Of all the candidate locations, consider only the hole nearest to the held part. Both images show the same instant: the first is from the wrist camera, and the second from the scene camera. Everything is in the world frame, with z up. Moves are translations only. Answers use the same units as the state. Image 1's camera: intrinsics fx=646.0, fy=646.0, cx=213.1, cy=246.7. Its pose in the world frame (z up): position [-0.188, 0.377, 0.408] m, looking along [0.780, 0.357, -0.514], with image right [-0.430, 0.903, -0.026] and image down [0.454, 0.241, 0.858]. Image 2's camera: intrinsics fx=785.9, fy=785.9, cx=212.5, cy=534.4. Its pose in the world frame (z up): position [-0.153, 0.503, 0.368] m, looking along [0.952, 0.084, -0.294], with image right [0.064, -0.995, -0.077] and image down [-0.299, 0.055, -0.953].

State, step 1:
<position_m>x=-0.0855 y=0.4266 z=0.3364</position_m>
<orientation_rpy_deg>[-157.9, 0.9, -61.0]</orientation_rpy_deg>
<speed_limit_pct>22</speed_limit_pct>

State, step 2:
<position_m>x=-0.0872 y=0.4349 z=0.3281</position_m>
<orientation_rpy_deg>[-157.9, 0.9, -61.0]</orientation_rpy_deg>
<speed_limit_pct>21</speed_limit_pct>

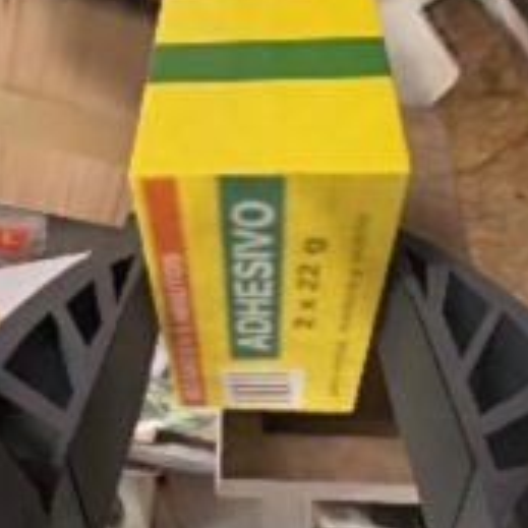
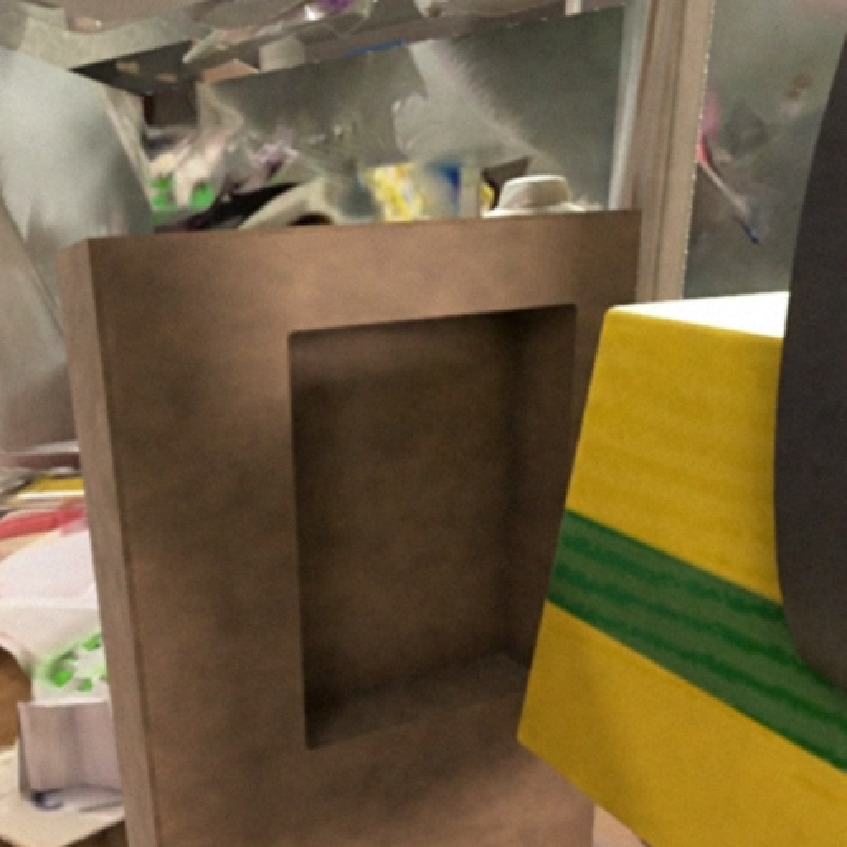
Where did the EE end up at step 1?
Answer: x=-0.0855 y=0.4266 z=0.3364
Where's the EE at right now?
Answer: x=-0.0872 y=0.4349 z=0.3281
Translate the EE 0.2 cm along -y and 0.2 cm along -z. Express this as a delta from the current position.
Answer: x=0.0000 y=-0.0020 z=-0.0020
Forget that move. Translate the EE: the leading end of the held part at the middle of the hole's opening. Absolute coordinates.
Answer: x=-0.0808 y=0.4622 z=0.3263
